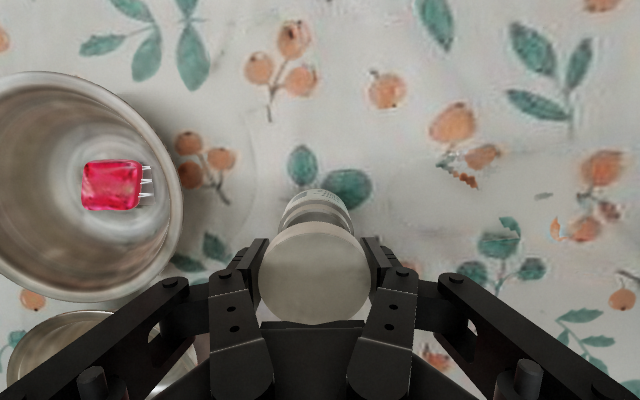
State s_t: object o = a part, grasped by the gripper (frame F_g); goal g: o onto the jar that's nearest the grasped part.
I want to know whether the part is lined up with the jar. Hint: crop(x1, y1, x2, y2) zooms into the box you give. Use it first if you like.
crop(200, 170, 390, 360)
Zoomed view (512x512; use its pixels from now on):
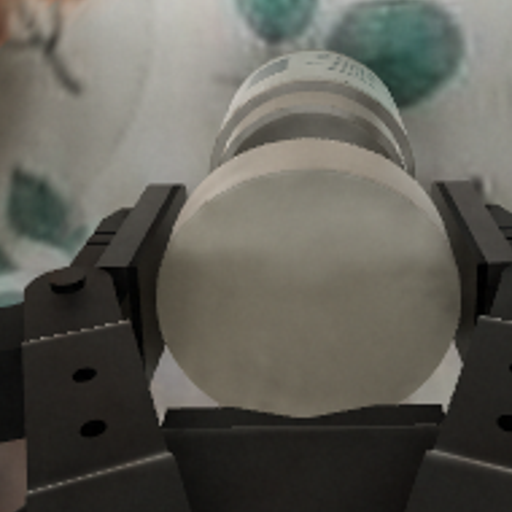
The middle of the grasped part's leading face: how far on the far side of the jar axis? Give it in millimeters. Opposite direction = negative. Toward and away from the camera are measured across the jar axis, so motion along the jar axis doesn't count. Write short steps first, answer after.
Leading end at (309, 268), jar at (311, 199)
Gap along the axis ≈ 28.4 mm
Pushed straight on, it lands at (311, 206)
Its miss has a component of 7.3 px to the far side
Scale that way ≈ 4.31 px/mm
Offset = 7.3 / 4.31 = 1.7 mm
Final answer: 1.7
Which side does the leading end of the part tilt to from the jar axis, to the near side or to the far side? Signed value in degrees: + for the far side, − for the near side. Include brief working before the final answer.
If it were straight, the part would be seen about 27° from end-on
It's seen about 32° from end-on
Its tail end leans 32 - 27 = 5° to the far side, so its leading end points to the near side
Final answer: -5
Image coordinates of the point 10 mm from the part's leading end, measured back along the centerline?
(308, 300)
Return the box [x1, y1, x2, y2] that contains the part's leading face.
[169, 137, 450, 384]
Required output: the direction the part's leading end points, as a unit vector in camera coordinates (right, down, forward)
[-0.01, -0.31, 0.95]
